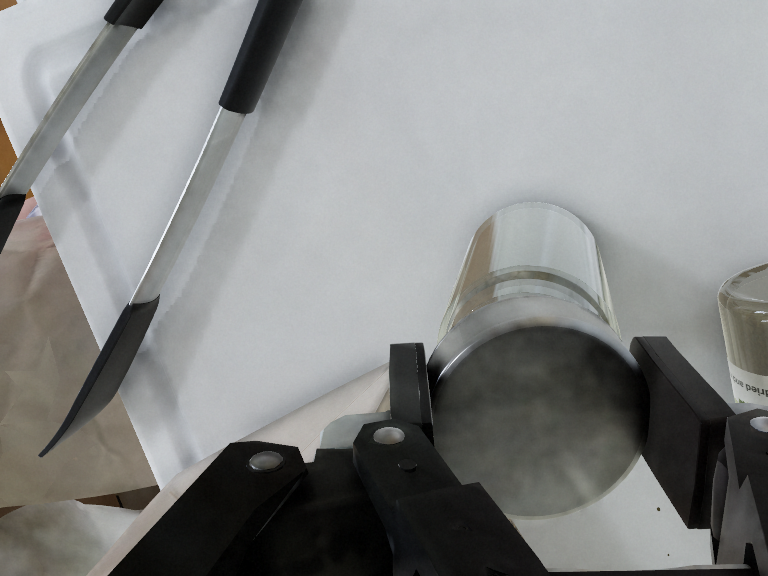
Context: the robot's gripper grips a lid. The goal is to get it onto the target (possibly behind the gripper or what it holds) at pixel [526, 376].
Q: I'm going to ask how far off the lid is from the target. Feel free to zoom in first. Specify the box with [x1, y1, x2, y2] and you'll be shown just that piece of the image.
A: [310, 160, 680, 530]
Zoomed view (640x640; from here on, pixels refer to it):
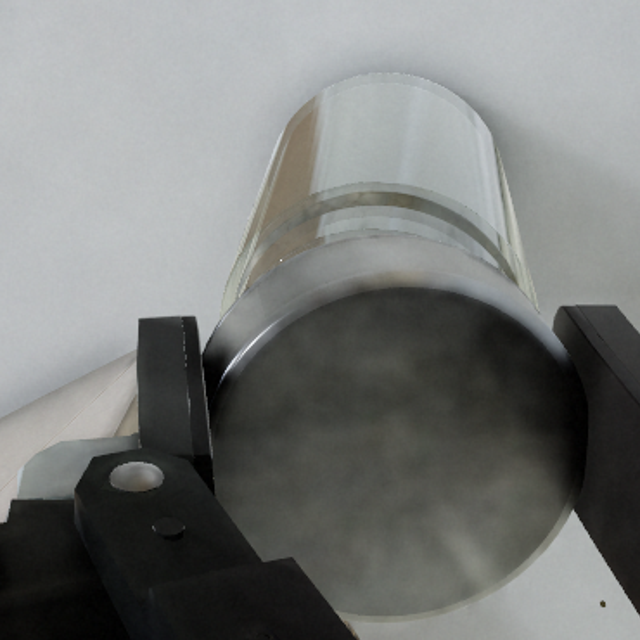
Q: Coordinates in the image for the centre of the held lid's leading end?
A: (375, 407)
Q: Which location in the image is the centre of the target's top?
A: (374, 374)
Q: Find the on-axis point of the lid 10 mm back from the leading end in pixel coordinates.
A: (390, 446)
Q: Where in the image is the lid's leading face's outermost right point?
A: (559, 404)
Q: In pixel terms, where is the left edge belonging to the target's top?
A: (221, 364)
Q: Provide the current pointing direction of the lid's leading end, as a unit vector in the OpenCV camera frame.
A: [-0.01, -0.32, 0.95]
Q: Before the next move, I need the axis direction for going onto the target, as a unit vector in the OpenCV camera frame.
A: [0.19, -0.29, 0.94]
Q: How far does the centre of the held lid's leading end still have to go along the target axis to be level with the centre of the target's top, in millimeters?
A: 9.4 mm
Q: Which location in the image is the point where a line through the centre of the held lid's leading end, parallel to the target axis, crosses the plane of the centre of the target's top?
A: (376, 376)
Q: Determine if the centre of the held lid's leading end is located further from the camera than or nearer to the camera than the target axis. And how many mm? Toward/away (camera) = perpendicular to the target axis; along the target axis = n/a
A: Further, 0.2 mm
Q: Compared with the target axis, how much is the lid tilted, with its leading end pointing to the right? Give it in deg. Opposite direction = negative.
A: -11
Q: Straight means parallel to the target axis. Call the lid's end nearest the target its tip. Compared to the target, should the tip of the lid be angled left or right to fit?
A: Right.
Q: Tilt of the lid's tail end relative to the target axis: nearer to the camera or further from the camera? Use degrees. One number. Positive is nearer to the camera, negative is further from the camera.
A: -1
